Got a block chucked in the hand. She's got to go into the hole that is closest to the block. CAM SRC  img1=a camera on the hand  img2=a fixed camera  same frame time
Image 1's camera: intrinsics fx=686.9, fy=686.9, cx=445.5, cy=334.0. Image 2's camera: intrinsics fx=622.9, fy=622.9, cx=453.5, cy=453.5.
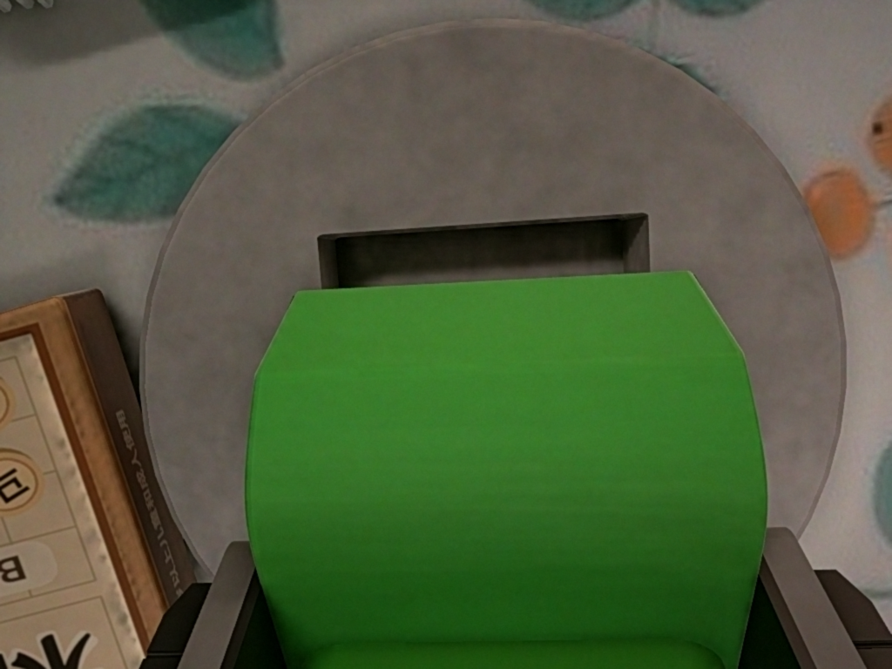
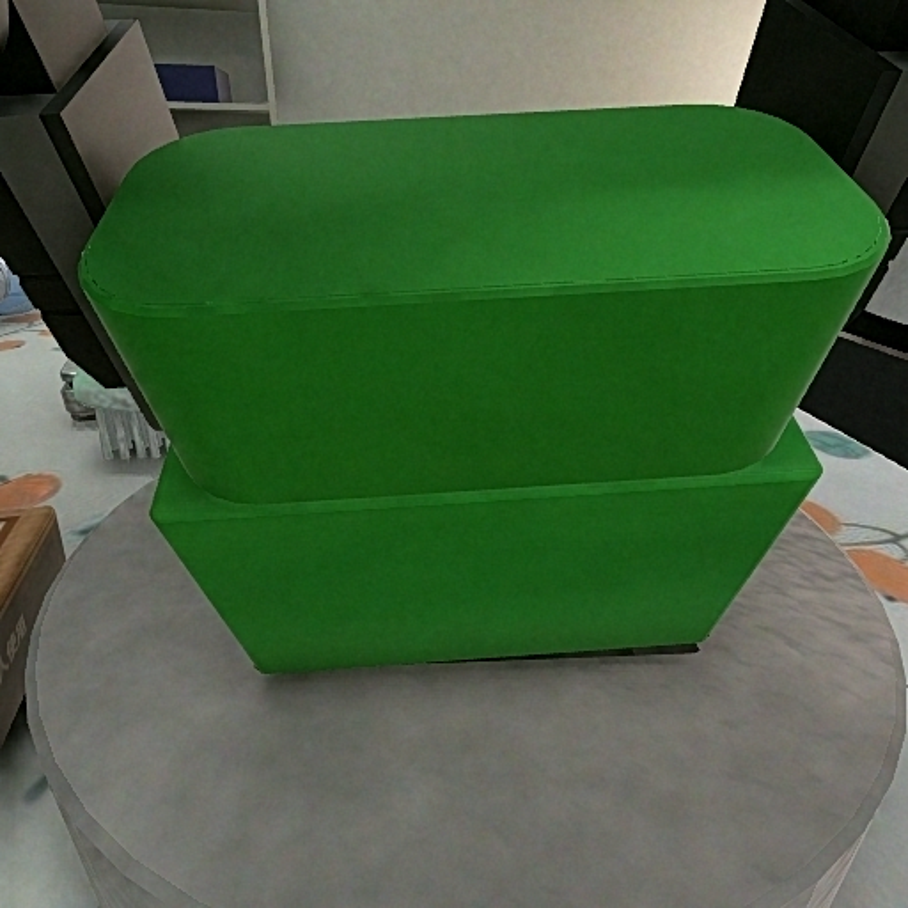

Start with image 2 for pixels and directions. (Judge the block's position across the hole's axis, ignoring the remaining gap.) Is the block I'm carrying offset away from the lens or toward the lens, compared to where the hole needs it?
It's offset toward the lens.
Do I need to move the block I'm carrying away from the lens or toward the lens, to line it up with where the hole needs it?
I need to move it away from the lens.
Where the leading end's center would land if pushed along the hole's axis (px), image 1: [492, 418]
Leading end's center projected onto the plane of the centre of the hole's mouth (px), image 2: [465, 552]
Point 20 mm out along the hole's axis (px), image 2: [466, 437]
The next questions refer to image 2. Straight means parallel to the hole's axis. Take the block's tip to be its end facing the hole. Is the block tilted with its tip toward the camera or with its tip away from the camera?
It's tilted 24° with its tip away from the camera.
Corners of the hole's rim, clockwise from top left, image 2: [314, 458], [587, 453], [701, 653], [251, 670]
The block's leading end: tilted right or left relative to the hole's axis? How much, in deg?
Right, 1 deg
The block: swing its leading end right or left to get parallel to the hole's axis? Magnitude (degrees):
Left, 1 deg
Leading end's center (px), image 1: [497, 438]
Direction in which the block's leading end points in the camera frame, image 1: [0.04, -0.50, 0.86]
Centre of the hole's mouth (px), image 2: [464, 533]
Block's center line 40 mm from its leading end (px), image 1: [505, 635]
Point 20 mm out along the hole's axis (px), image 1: [499, 410]
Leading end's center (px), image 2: [466, 478]
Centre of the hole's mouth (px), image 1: [491, 388]
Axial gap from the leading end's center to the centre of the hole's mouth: 15.3 mm
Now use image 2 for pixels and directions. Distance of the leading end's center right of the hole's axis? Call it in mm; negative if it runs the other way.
+0.3
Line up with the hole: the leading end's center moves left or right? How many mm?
Left, 0.3 mm
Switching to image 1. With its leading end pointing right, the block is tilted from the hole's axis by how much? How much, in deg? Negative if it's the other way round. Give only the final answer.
+2
